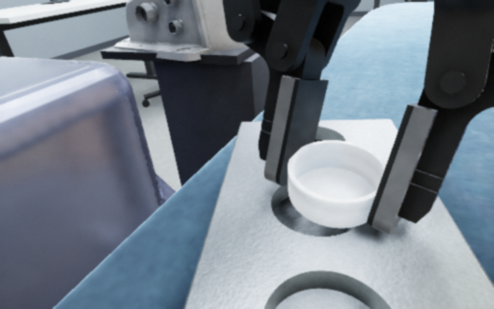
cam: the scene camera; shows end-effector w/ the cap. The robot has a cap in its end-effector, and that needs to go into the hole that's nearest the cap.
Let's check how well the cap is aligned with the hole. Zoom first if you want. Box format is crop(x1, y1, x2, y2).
crop(210, 79, 440, 309)
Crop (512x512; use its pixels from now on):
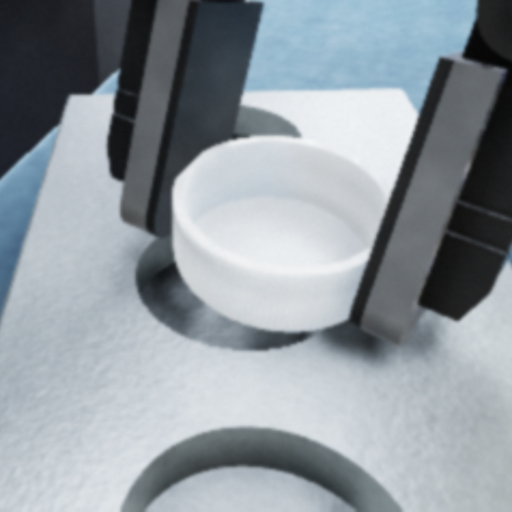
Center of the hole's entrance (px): (237, 275)
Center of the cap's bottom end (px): (274, 261)
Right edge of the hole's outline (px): (345, 285)
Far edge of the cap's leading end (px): (277, 200)
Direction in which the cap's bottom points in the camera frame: [0.07, 0.80, 0.59]
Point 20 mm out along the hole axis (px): (242, 169)
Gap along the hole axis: 3.3 mm
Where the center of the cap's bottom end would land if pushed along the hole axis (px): (273, 277)
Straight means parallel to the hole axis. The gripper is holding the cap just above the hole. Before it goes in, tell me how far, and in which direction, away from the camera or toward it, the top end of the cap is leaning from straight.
5 degrees, toward the camera
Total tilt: 5°
